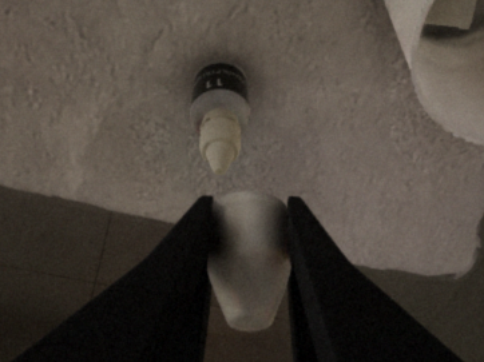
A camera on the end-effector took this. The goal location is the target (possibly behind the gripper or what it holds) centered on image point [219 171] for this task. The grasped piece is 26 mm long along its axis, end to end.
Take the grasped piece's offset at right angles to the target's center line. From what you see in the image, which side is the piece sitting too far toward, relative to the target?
The right
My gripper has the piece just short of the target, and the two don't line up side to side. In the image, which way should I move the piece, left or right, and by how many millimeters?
Left, 8 mm
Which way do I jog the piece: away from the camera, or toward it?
away
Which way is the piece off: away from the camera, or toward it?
toward
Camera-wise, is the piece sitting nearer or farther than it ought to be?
nearer
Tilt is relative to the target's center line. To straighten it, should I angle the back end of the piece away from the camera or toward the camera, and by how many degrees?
Toward the camera, 13 degrees
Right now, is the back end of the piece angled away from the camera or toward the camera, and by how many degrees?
Away from the camera, 13 degrees
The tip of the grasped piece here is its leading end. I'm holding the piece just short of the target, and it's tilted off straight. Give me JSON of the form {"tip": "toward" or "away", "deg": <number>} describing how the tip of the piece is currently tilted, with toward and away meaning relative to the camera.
{"tip": "toward", "deg": 13}
